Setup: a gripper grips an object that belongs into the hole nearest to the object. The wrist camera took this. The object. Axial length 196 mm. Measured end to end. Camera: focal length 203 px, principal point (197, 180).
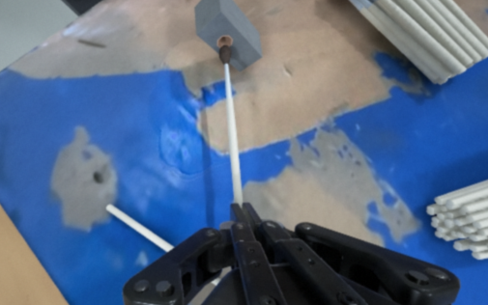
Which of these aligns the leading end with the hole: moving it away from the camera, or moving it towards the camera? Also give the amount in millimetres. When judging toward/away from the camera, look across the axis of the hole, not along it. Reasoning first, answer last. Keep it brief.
Leading end at (224, 47), hole at (224, 42)
Gap along the axis ≈ 2.5 mm
Pushed straight in, it lands at (224, 45)
Its miss has a component of 3.1 px away from the camera
Scale that way ≈ 0.87 px/mm
Offset = 3.1 / 0.87 = 3.6 mm
=> 3.6 mm towards

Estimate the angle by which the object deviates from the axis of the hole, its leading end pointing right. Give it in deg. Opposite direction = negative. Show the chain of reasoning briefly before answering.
Leading end at (224, 47)
50 mm back along its center line: (228, 92)
If it were straight, that would be at (229, 92)
The difference has a component of 0.3 px left
At about 1.1 px/mm, that's 0.3 / 1.1 = 0.3 mm
Its back end leans asin(0.3 / 50) = 0° that way
=> 0
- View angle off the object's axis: 45°
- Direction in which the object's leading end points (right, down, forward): [-0.05, -0.98, 0.21]
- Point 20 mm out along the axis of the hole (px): (226, 59)
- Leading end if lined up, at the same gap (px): (224, 44)
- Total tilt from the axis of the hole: 0°
